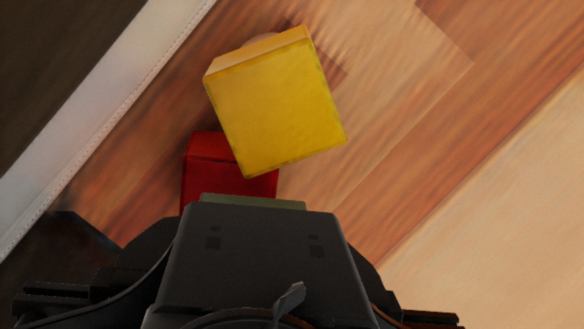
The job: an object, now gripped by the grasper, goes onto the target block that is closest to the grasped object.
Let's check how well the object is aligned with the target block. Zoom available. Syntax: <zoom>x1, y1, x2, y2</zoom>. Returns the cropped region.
<zoom>170, 109, 390, 329</zoom>
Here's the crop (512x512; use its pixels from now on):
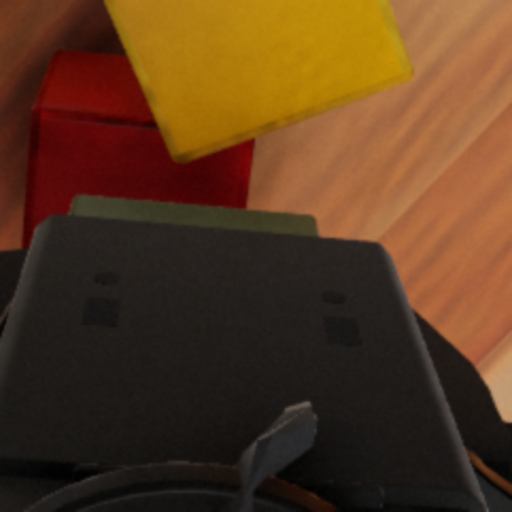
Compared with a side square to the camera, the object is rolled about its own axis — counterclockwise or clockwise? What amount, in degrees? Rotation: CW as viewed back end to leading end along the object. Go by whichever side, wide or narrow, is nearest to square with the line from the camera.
clockwise, 3°
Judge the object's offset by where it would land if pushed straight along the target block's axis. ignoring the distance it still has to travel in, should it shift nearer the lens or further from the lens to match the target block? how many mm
nearer the lens, 1.9 mm
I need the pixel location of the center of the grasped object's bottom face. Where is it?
[185, 313]
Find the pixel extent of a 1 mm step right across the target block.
7.4
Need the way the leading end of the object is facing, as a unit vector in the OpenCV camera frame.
[-0.04, -0.33, 0.94]
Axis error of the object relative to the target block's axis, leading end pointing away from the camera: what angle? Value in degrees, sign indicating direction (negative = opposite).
0
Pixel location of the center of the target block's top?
[134, 221]
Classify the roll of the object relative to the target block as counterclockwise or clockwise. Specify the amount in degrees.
0°
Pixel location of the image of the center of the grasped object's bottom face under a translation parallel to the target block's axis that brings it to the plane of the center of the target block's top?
[189, 240]
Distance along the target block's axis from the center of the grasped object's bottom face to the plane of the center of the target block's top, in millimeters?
22.3 mm
